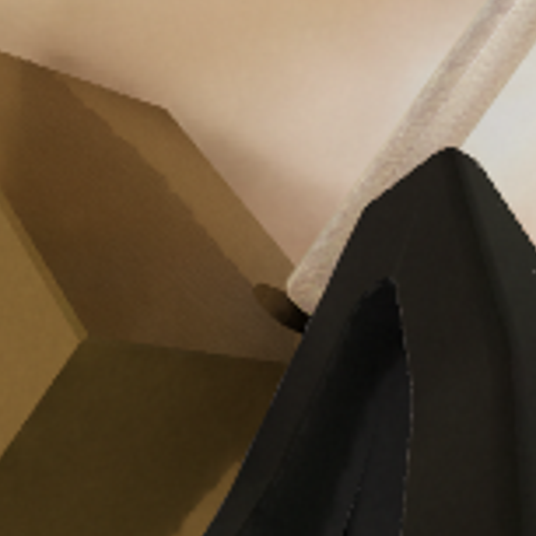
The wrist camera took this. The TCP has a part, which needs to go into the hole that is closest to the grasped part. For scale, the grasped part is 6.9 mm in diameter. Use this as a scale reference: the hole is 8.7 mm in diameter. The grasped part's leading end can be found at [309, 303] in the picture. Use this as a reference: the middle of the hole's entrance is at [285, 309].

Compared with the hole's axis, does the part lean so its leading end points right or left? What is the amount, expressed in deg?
right, 1°
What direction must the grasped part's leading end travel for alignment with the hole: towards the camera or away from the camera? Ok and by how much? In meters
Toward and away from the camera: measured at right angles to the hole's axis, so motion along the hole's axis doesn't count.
away, 0.0020 m
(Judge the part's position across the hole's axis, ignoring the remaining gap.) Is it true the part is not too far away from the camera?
Yes
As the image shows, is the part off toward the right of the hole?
Yes
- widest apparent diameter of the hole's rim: 78 px
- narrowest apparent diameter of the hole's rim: 28 px
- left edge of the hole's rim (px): [254, 285]
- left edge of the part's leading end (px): [283, 284]
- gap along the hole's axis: 0.0028 m
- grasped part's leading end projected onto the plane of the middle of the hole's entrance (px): [294, 324]
